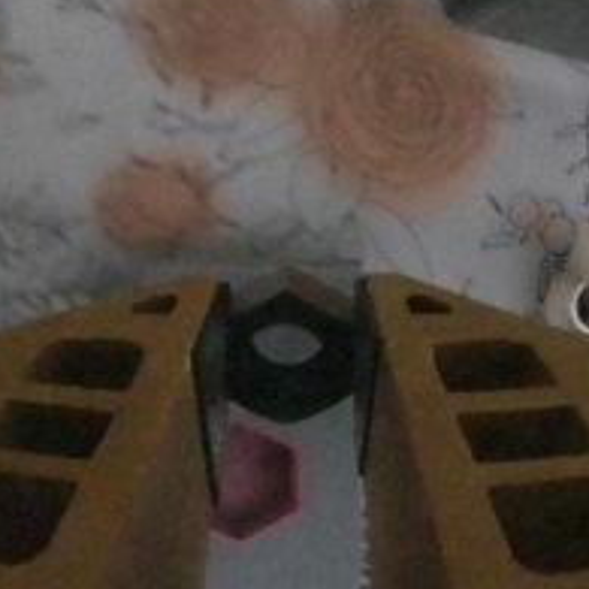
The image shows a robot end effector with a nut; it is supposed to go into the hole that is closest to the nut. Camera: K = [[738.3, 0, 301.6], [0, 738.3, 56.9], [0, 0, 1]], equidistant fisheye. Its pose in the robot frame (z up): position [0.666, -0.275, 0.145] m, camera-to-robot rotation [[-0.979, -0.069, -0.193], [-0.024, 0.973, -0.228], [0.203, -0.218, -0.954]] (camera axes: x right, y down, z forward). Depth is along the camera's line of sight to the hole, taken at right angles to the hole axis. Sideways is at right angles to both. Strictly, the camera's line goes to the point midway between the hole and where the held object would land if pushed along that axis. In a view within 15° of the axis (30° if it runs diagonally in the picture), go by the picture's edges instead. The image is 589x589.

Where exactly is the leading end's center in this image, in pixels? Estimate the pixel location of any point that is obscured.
(287, 328)
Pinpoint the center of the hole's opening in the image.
(239, 483)
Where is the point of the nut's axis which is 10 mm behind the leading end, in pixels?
(285, 362)
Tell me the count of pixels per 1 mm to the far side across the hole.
4.9
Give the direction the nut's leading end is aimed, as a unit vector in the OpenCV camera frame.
[0.01, -0.08, 1.00]
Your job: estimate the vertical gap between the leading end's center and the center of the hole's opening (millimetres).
33.4
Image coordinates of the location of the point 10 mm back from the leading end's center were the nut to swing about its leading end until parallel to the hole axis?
(302, 339)
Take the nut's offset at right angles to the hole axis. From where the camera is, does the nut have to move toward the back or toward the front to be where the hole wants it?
back
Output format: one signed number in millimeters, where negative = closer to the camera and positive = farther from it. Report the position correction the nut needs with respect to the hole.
29.5
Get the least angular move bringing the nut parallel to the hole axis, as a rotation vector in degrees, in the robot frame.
[18, -11, 0]
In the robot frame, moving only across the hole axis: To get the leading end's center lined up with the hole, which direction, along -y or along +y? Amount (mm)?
35.1 mm +y
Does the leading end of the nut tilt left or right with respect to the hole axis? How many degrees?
18.5° right
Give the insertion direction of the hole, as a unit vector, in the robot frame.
[0.00, 0.00, -1.00]
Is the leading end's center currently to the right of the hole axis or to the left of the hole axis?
right
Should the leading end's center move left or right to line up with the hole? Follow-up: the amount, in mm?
19.2 mm left
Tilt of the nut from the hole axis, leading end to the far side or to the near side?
near side
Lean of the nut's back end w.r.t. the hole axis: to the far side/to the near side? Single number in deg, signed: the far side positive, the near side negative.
10.0
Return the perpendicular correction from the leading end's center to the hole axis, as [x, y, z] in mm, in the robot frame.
[2.0, 35.1, 0.0]
